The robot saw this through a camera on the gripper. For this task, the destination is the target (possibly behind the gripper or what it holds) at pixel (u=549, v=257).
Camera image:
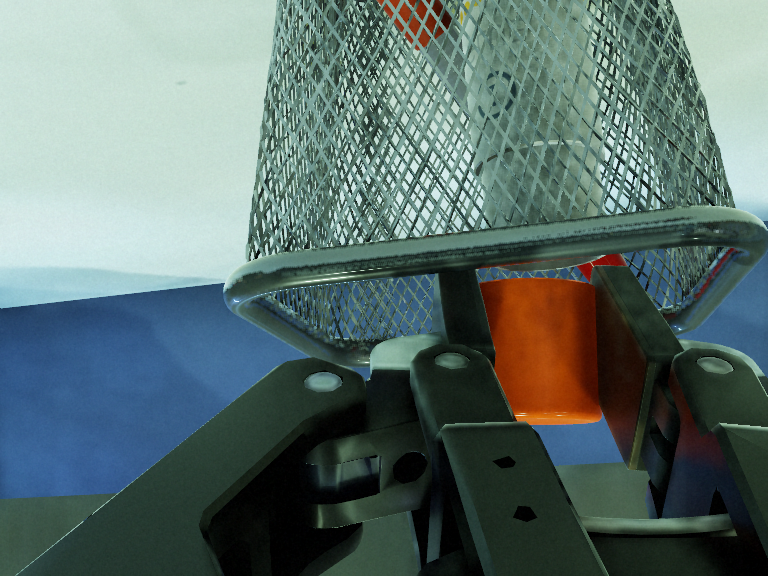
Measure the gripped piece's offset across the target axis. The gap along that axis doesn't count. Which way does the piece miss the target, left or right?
left

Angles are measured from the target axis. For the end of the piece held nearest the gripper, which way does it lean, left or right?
left

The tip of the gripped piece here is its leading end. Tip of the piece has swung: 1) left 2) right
2

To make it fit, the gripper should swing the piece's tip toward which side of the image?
Left

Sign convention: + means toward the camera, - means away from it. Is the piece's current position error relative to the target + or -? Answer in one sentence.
The error is +.

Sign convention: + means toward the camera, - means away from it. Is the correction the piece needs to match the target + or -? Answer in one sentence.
The correction is -.

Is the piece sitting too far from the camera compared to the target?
No
